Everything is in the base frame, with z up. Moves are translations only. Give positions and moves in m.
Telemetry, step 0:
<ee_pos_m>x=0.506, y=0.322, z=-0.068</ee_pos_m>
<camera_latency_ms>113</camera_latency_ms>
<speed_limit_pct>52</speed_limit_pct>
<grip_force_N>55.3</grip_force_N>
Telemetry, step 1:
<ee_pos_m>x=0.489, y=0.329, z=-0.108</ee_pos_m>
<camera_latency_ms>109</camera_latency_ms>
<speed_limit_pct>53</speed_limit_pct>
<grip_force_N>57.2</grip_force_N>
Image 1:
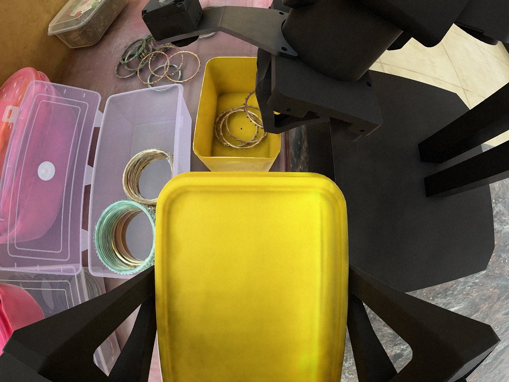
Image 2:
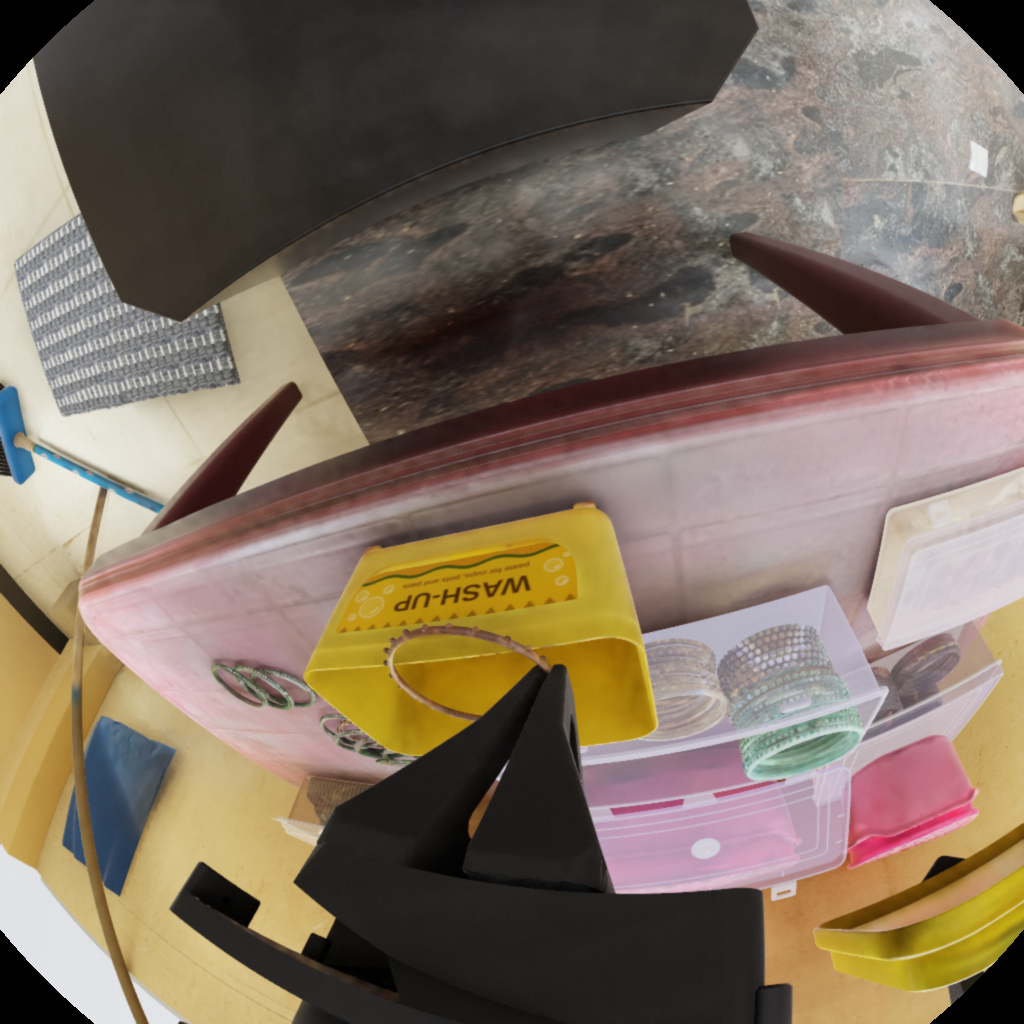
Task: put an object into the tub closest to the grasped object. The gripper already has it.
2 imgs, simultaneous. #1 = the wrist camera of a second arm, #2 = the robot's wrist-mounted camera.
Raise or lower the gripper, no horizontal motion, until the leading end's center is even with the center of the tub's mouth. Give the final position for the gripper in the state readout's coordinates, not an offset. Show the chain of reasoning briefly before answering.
Now at x=0.489, y=0.329, z=-0.108
Move by x=0.000, y=0.000, z=-0.004
x: 0.489 + 0.000 = 0.489
y: 0.329 + 0.000 = 0.329
z: -0.108 - 0.004 = -0.112
So: x=0.489, y=0.329, z=-0.112

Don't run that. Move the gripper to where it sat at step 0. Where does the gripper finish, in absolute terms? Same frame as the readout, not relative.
x=0.506, y=0.322, z=-0.068

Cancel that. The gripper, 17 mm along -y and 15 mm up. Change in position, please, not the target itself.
x=0.000, y=-0.017, z=0.015
